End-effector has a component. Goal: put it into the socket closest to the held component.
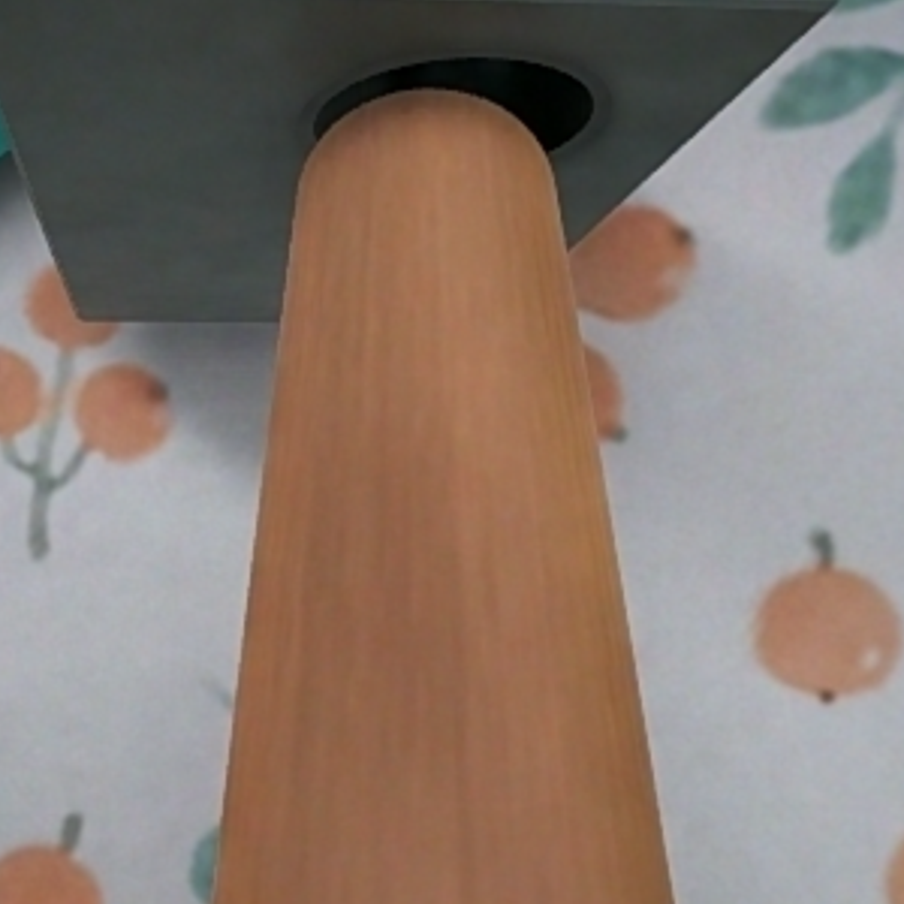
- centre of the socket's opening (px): [451, 123]
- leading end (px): [424, 203]
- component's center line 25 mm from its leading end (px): [426, 363]
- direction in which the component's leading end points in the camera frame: [0.08, -0.79, 0.61]
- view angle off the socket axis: 66.3°
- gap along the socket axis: 8.2 mm
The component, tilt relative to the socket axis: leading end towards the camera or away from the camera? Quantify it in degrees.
37.1° away
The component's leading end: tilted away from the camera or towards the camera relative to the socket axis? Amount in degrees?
37.1° away
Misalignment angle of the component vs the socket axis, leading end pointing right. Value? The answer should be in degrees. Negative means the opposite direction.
-0.5
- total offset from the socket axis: 2.9 mm
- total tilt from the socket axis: 37.1°
